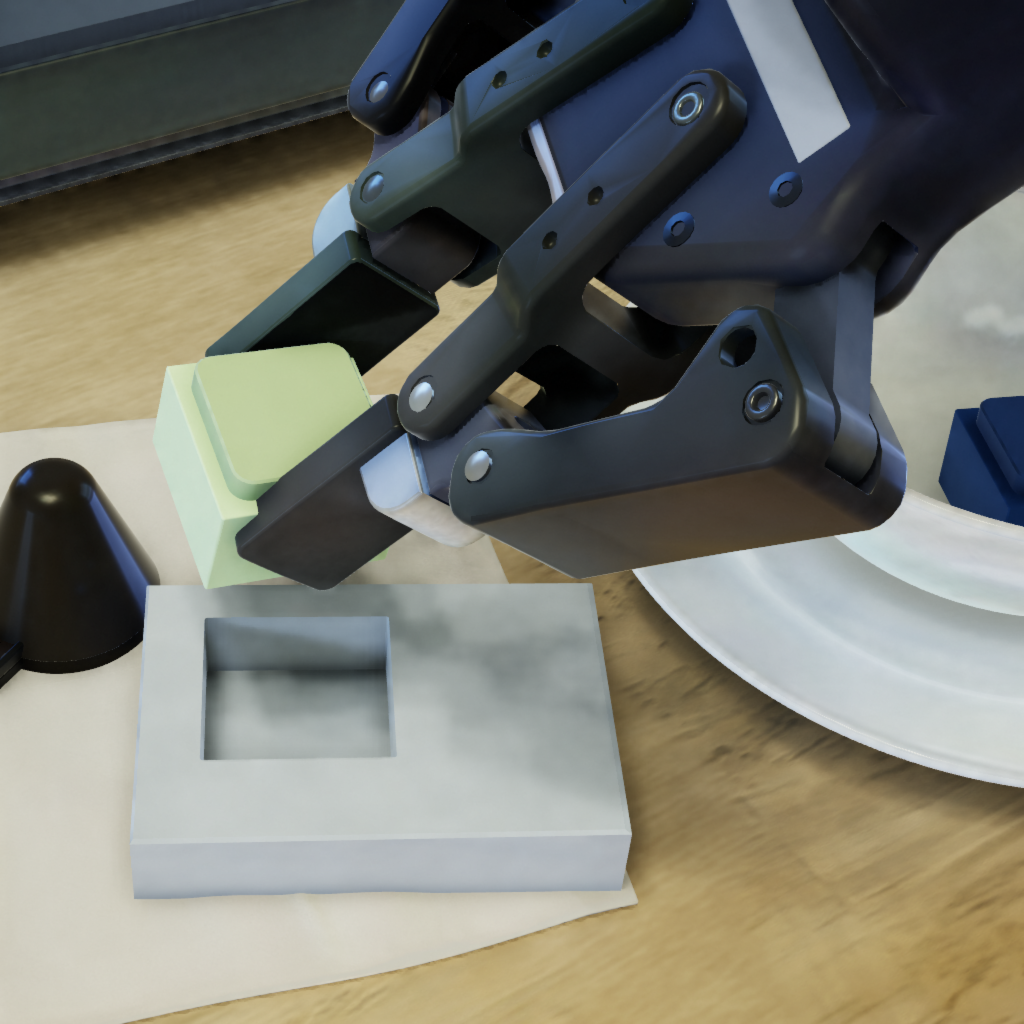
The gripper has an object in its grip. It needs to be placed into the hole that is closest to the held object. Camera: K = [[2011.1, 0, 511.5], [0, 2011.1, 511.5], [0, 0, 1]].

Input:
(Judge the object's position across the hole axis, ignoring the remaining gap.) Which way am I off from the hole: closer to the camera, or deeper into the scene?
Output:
Deeper into the scene.
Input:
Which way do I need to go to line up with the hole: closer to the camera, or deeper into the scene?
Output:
Closer to the camera.
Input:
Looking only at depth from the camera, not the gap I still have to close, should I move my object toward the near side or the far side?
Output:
Toward the near side.
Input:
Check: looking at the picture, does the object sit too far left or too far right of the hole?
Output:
Too far left
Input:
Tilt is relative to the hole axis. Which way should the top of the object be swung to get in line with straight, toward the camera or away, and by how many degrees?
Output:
Away from the camera, 9°
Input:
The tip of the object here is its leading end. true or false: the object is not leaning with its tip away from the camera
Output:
false
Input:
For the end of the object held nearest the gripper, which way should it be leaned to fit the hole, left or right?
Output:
left
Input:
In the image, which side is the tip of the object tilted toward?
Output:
Left
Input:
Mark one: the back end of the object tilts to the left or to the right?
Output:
right
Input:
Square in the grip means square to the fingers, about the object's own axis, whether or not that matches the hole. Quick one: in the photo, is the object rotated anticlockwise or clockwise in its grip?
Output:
It's rotated anticlockwise in its grip.
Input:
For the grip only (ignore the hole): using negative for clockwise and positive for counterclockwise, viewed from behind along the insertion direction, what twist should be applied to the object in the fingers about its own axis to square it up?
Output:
-9°
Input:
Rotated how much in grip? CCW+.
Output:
+9°
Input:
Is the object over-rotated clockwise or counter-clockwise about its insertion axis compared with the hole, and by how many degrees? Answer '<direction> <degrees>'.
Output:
counter-clockwise 18
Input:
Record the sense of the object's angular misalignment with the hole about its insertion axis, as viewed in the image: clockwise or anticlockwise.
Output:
anticlockwise
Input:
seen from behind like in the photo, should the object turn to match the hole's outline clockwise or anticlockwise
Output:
clockwise
